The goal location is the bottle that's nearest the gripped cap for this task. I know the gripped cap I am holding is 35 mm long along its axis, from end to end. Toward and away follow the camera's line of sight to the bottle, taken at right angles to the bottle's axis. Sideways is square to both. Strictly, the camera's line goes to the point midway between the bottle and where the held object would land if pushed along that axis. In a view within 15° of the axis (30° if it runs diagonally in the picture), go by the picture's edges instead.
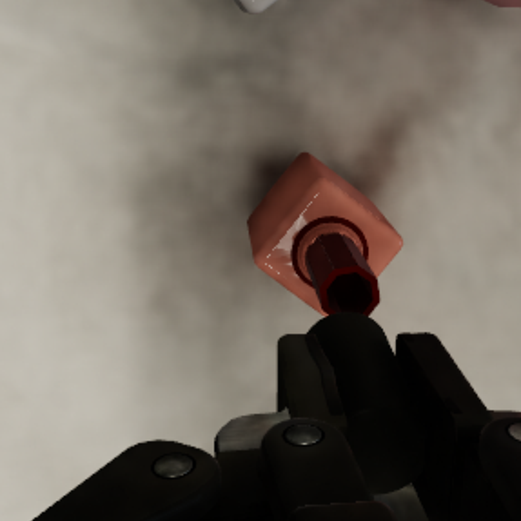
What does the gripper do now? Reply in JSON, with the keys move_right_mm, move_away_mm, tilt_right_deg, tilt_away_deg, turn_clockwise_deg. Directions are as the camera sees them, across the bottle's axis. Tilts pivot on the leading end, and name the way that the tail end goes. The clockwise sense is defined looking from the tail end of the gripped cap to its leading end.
{"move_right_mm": 5.4, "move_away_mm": -5.6, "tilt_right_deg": 2, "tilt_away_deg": -7, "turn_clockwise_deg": 0}
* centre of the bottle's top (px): [349, 294]
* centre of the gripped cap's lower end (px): [344, 350]
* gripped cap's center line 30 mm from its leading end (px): [372, 436]
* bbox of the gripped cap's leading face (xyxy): [301, 311, 387, 388]
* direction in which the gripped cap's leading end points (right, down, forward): [0.00, -0.37, 0.93]
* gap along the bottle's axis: 12.4 mm
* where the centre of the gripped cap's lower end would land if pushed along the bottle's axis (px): [335, 328]
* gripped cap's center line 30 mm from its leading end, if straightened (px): [370, 416]
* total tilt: 7 deg
